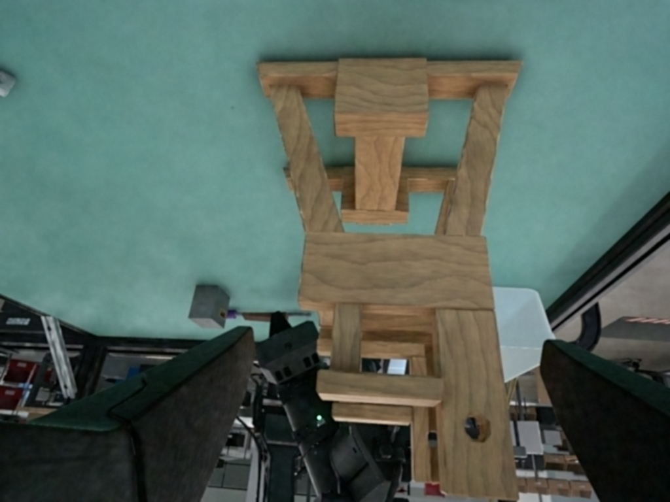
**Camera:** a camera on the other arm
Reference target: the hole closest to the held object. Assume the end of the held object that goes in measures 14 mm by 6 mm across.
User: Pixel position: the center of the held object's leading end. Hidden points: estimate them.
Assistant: [243, 316]
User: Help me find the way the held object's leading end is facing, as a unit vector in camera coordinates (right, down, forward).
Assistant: [-0.99, -0.01, 0.12]
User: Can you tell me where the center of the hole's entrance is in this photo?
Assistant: [222, 314]
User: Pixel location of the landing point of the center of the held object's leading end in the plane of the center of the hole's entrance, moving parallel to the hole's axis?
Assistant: [221, 315]
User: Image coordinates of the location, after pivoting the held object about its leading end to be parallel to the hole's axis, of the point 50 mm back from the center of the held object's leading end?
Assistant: [283, 317]
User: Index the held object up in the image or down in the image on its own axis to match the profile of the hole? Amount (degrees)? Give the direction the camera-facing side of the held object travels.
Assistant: Can't tell exactly from this view: probably between 15° up and 25° down. A closer look or another angle would help.
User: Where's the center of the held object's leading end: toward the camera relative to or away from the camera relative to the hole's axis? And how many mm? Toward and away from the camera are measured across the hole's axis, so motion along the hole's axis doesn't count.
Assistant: Hard to tell from this view: somewhere between 9.0 mm toward and 3.0 mm away. A closer look or another angle would help.
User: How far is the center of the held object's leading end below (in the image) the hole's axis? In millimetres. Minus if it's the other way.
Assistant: 2.1
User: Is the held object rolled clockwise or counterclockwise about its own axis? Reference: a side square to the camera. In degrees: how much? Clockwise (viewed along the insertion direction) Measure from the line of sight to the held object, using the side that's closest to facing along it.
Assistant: Hard to tell from this view: somewhere between 55° clockwise and 15° clockwise. A closer look or another angle would help.
